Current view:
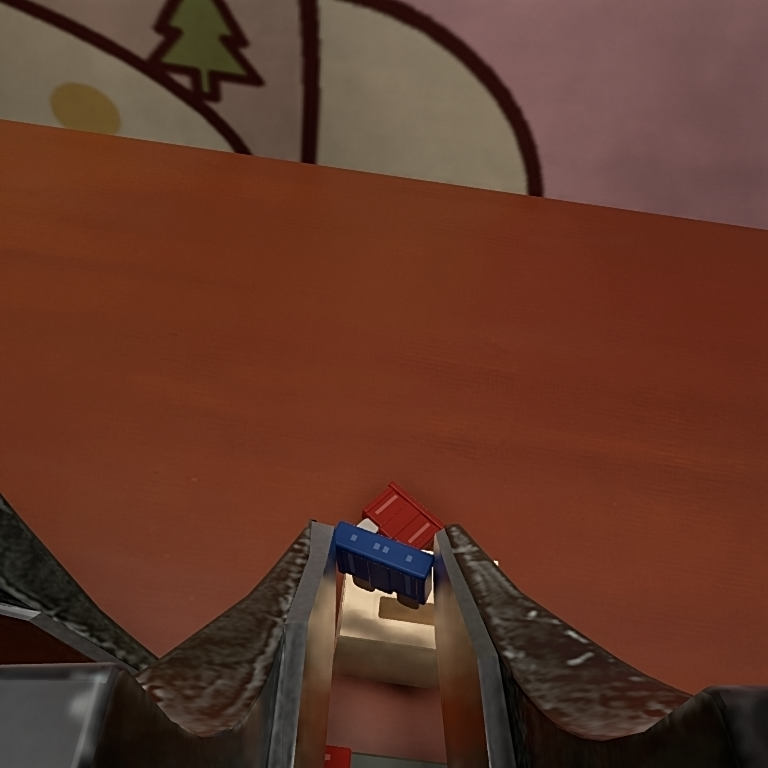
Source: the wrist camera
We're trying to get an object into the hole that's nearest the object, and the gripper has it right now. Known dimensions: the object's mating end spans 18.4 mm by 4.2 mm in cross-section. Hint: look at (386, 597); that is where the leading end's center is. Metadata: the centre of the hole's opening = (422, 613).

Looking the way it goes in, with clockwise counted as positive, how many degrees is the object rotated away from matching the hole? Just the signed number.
+19
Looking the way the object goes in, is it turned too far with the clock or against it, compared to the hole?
With it
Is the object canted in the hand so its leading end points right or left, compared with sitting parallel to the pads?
right
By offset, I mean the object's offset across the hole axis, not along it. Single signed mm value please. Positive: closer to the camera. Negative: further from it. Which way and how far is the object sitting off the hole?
7.3
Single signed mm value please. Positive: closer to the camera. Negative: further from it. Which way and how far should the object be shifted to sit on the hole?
-7.3
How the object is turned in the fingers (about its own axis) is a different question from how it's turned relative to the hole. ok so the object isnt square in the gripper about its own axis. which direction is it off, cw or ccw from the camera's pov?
cw
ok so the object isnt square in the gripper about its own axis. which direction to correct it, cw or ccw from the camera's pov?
ccw
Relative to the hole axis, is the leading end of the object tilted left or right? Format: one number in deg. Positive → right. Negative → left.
10
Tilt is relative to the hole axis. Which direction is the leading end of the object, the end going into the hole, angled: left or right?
right
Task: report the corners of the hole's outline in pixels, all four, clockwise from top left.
(380, 595), (466, 608), (466, 630), (377, 617)
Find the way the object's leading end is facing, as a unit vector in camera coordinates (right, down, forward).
[0.05, 0.65, 0.76]
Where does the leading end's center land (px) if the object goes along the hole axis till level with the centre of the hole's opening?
(377, 629)
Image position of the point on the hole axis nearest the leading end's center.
(435, 579)
